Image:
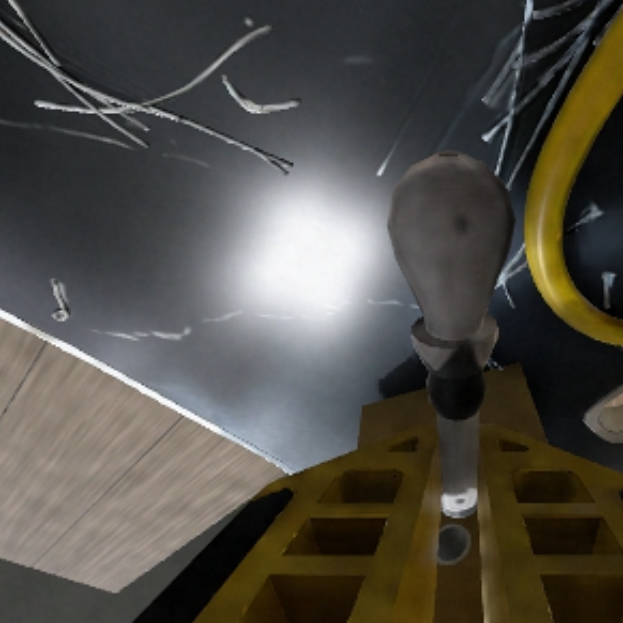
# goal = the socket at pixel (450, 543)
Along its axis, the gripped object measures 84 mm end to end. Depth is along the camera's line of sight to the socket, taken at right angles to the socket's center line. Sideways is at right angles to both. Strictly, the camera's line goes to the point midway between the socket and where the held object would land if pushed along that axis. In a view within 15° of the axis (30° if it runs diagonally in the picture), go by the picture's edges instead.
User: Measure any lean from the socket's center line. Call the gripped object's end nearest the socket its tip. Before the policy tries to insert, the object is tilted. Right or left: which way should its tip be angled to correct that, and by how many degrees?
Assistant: Right, 13 degrees

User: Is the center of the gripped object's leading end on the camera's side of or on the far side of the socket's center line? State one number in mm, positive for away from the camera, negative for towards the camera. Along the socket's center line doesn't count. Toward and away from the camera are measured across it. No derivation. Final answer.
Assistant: -5.0

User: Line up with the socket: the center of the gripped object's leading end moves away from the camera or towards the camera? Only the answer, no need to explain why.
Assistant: Away

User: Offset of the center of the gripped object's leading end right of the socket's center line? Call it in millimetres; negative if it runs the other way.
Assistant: +6.2

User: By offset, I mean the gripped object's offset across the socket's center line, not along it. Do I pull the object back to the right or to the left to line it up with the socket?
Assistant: left

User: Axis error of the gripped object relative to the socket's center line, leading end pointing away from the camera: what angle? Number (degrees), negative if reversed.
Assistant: +7

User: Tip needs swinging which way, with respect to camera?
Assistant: Toward the camera.

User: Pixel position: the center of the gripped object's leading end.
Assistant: (460, 510)

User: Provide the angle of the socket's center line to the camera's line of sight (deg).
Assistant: 30

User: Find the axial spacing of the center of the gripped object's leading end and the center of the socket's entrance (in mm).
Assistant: 18.3

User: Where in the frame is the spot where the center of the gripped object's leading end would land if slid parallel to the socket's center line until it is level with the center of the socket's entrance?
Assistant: (477, 545)

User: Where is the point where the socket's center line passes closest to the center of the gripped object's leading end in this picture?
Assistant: (430, 509)

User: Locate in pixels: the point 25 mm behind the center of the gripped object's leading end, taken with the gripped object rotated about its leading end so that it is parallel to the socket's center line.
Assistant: (429, 448)
